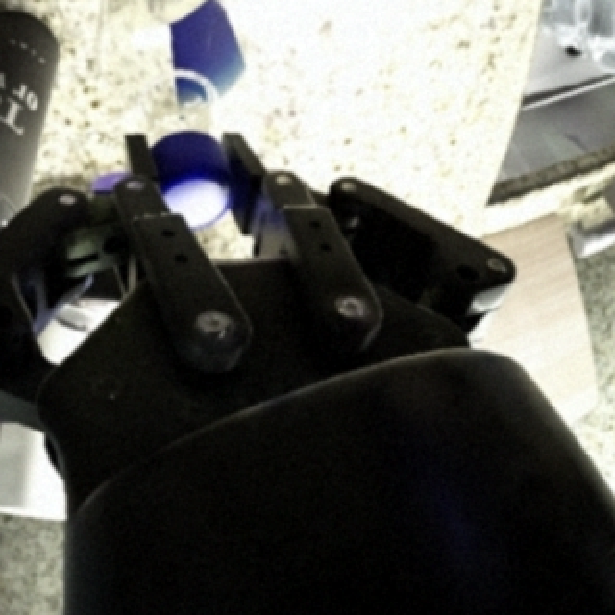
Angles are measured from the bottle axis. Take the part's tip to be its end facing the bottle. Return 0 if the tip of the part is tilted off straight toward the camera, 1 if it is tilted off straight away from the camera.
1
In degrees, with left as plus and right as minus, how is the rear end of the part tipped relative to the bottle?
-5°
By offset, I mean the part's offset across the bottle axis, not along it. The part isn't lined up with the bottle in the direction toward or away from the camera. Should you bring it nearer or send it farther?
Nearer
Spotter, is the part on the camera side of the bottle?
No
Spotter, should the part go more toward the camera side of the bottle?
Yes
